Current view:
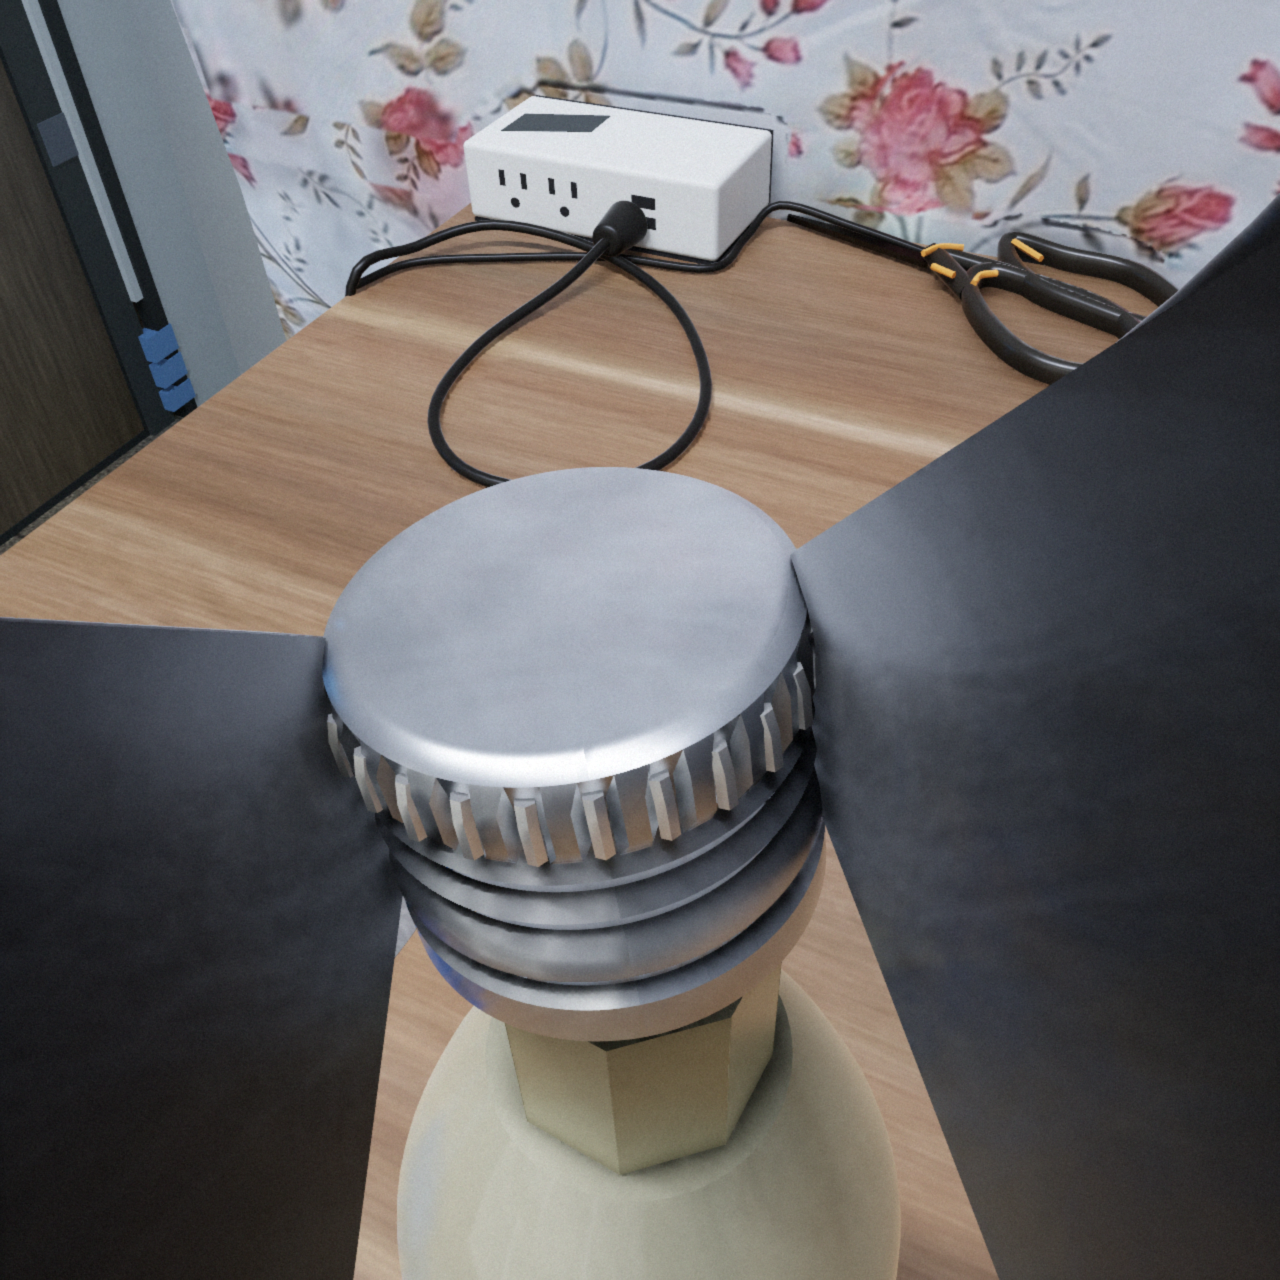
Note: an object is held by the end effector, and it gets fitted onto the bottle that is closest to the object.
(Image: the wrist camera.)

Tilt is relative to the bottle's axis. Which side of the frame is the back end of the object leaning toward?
Left
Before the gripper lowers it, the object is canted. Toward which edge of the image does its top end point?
Left
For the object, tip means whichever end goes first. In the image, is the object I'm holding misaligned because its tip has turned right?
Yes
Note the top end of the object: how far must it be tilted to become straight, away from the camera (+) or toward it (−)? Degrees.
-3°
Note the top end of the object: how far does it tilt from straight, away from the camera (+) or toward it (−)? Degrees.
3°
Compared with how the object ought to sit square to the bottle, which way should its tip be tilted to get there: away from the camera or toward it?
Away from the camera
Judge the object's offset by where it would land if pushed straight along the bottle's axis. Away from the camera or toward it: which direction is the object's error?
Toward the camera.
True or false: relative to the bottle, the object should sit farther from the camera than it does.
True
